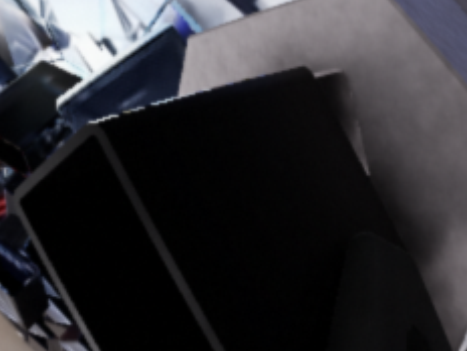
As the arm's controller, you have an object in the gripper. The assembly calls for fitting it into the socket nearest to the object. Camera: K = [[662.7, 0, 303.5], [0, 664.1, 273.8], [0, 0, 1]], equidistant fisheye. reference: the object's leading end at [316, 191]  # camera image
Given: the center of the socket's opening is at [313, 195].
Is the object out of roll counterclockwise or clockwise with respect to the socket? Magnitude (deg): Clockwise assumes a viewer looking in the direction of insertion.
16° counterclockwise
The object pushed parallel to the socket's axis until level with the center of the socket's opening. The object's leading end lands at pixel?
[324, 188]
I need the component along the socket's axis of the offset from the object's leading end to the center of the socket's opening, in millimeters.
3
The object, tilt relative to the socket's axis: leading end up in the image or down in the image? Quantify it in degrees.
4° up
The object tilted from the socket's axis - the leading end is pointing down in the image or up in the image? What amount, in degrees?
4° up
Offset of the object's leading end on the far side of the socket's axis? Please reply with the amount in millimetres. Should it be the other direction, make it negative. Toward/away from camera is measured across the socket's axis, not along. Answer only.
-3
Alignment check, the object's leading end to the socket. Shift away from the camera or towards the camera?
Away
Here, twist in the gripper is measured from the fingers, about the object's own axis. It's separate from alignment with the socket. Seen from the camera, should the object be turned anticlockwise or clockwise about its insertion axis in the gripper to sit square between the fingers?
Clockwise
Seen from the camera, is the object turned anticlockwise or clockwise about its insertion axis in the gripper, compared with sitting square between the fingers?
Anticlockwise
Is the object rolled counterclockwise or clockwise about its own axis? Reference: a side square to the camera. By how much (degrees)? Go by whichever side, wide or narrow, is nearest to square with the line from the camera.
3° clockwise
